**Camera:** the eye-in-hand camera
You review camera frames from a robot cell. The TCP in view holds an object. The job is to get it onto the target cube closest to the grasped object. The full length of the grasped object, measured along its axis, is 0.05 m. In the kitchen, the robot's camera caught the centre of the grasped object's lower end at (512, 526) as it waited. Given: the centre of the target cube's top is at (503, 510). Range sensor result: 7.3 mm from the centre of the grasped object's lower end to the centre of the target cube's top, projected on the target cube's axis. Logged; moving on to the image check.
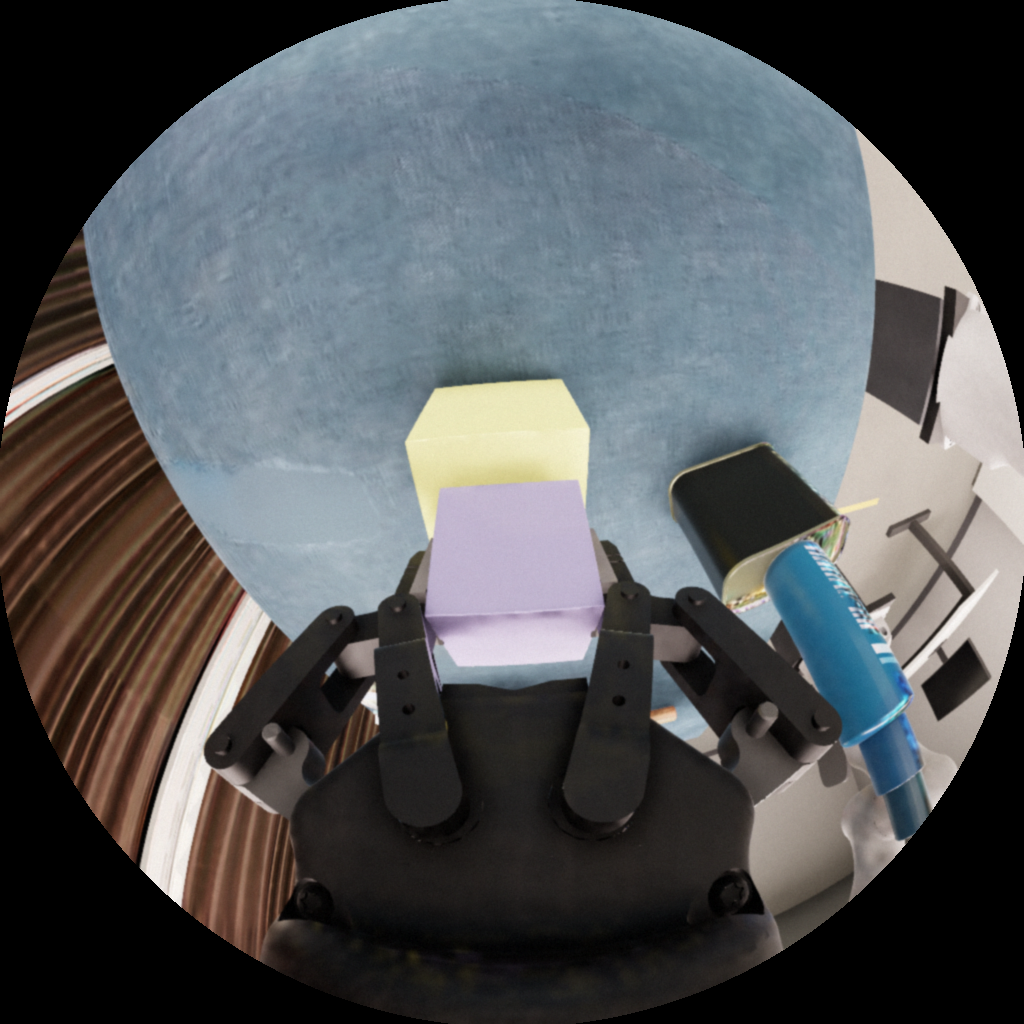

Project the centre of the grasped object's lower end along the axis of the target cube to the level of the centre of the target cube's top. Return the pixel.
(511, 515)
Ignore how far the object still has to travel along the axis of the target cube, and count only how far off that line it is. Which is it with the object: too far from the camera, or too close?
Too far from the camera, 3 mm.
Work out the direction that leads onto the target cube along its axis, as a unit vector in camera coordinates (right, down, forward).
[-0.03, -0.60, 0.80]
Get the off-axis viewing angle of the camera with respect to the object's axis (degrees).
51°
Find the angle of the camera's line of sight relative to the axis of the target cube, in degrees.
36°
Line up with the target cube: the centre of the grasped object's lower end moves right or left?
Left
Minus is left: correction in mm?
-4 mm
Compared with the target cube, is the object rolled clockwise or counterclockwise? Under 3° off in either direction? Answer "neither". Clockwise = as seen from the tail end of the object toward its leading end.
neither
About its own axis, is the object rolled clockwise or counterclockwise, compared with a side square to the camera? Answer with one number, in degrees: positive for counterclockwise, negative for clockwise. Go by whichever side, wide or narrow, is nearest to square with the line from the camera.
1
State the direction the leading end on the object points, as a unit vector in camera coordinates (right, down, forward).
[-0.04, -0.76, 0.65]
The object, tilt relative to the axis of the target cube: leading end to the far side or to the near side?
Near side
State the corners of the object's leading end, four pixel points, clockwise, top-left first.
(439, 487), (578, 478), (568, 556), (461, 562)
